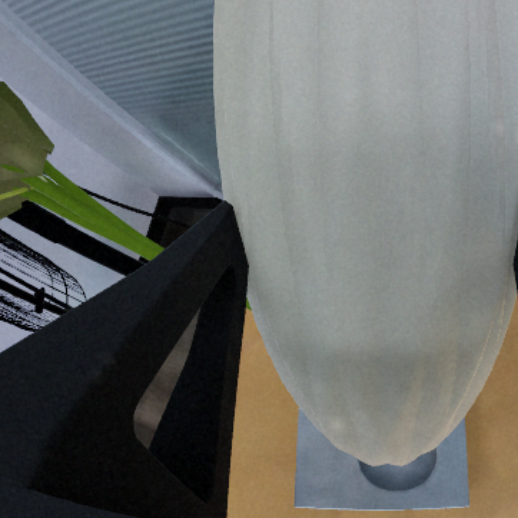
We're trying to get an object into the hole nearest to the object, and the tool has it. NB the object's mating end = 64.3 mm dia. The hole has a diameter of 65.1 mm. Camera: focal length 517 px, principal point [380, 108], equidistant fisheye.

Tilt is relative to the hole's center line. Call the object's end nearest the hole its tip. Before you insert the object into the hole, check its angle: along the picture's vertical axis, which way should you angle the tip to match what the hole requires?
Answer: Up
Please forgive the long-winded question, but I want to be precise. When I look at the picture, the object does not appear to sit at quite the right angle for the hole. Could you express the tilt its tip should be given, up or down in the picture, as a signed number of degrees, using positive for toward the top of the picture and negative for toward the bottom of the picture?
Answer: +10.9°
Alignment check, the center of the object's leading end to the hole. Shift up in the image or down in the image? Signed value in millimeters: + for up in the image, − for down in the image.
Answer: +0.4
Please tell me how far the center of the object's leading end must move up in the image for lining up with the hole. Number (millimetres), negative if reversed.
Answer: +0.4
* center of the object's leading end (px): [387, 416]
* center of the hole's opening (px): [397, 451]
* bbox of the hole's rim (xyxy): [354, 411, 440, 491]
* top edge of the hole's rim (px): [396, 411]
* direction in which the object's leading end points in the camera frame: [0.02, 0.81, 0.58]
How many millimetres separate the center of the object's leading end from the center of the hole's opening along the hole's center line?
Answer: Can't tell exactly when looking along the axis: roughly 163 to 206 mm. A side view would help.
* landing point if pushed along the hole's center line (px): [391, 451]
